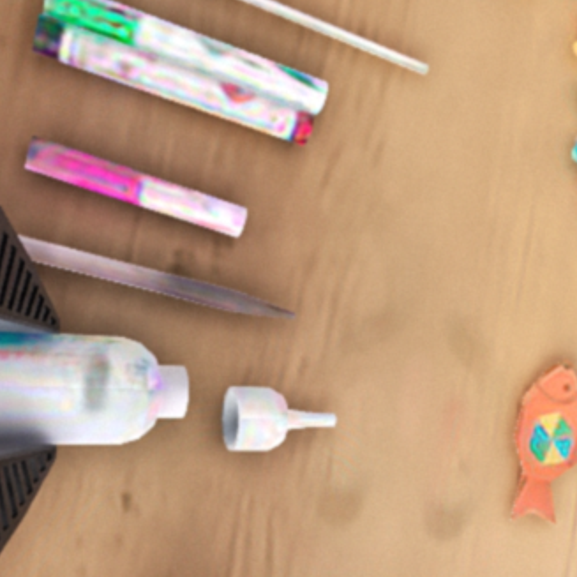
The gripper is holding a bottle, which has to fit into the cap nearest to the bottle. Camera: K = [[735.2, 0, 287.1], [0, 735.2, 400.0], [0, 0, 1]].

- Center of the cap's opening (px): (230, 418)
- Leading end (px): (182, 392)
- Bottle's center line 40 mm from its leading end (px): (41, 388)
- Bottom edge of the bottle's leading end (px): (181, 417)
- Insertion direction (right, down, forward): [0.93, 0.02, 0.36]
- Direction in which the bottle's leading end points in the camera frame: [0.93, 0.02, 0.37]
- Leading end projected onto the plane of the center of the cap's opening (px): (233, 393)

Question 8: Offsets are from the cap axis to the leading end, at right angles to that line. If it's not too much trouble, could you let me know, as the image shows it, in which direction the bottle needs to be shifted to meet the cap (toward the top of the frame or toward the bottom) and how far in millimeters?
Toward the bottom of the frame, 7.7 mm

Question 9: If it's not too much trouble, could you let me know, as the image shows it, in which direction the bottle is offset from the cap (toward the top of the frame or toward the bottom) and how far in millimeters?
Toward the top of the frame, 7.7 mm

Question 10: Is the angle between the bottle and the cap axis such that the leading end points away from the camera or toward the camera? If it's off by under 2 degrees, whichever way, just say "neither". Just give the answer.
neither
